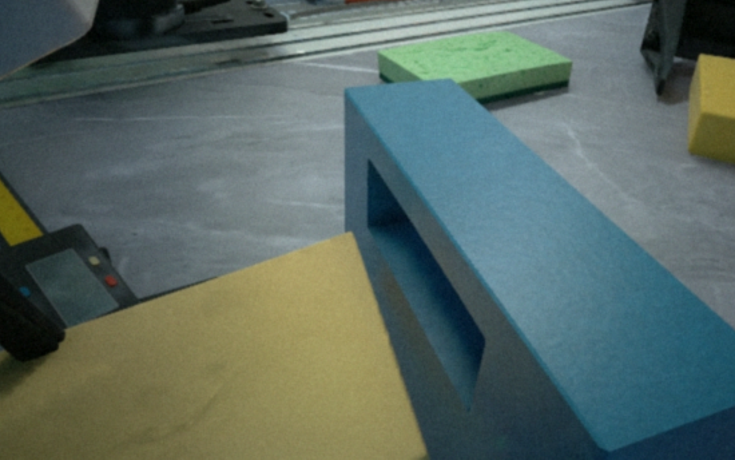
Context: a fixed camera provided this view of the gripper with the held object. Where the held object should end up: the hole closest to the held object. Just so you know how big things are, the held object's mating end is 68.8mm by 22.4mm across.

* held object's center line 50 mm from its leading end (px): (180, 427)
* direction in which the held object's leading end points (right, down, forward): [0.94, -0.31, 0.13]
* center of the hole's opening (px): (412, 268)
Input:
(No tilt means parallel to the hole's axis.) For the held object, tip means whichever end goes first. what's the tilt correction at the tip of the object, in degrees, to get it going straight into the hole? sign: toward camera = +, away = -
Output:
-13.9°
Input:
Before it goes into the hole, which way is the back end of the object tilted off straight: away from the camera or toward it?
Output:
The back end is tilted 13.9° away from the camera.
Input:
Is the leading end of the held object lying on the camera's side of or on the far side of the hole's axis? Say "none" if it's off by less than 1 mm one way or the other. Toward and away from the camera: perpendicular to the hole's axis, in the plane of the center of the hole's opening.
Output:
far side
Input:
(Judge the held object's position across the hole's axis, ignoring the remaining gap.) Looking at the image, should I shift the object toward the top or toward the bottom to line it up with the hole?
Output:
Shift it toward the top of the image.
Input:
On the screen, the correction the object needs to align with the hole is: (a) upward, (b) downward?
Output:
(a) upward
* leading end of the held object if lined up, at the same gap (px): (384, 273)
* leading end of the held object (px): (394, 348)
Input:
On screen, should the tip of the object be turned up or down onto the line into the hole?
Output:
down
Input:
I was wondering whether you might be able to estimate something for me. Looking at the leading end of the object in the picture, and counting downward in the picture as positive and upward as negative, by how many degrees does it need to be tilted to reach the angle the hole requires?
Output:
+6.8°
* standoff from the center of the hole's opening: 6.8 mm
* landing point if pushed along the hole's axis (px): (421, 341)
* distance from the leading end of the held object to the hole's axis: 17.9 mm
